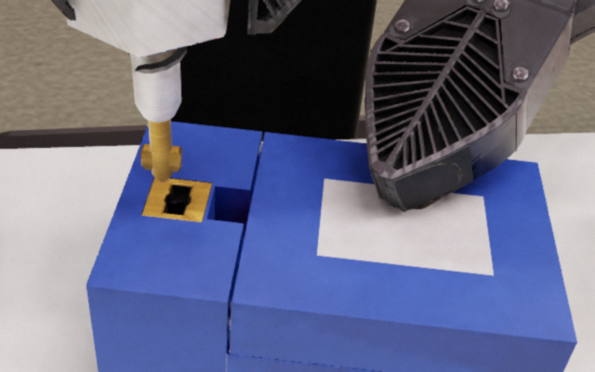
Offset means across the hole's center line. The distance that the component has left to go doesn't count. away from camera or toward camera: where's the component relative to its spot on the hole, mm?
toward camera, 4.2 mm
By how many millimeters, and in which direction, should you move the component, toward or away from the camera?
4.2 mm away from the camera
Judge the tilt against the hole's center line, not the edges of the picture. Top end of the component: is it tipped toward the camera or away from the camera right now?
toward
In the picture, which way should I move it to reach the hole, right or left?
right
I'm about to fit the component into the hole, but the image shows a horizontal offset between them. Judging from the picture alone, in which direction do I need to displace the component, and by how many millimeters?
Right, 4.0 mm.
